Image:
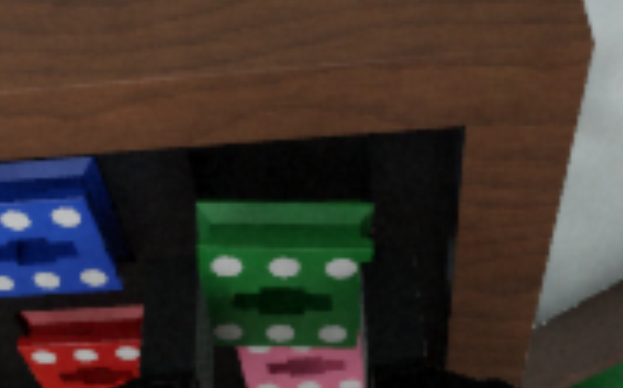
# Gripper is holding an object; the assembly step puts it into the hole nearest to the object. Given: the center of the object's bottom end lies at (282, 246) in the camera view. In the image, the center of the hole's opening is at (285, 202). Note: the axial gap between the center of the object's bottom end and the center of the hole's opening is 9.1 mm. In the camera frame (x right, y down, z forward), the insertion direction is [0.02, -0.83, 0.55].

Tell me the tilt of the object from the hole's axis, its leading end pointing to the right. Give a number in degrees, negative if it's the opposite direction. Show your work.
Leading end at (282, 246)
10 mm back along its center line: (282, 296)
If it were straight, that would be at (281, 298)
The difference has a component of 0.3 px to the right
At about 6.55 px/mm, that's 0.3 / 6.55 = 0.0 mm
Its back end leans asin(0.0 / 10) = 0° that way
Answer: 0
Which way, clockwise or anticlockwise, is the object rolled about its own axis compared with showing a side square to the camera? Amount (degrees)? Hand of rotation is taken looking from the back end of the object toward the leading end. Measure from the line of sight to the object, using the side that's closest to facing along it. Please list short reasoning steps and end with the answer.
Across its leading end, its midline runs from (204, 245) to (359, 247)
Square to the camera, that would run from (204, 246) to (359, 245)
So it's rolled about 2° clockwise
Answer: Clockwise, 2°
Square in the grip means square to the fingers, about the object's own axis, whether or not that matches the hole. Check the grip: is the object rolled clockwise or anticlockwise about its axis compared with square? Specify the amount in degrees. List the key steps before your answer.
Across its leading end, its midline runs from (204, 245) to (359, 247)
Square in the fingers, that would run from (205, 250) to (359, 242)
So it's rolled about 6° clockwise
Answer: Clockwise, 6°
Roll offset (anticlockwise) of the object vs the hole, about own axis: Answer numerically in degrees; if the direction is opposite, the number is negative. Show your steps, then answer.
Across its leading end, its midline runs from (204, 245) to (359, 247)
Matched to the hole, that would run from (205, 251) to (359, 241)
So it's rolled about 8° clockwise
Answer: -8
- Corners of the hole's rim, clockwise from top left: (184, 149), (369, 136), (373, 248), (213, 258)
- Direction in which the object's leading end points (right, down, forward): [0.02, -0.80, 0.60]
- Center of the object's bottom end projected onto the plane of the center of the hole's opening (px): (282, 201)
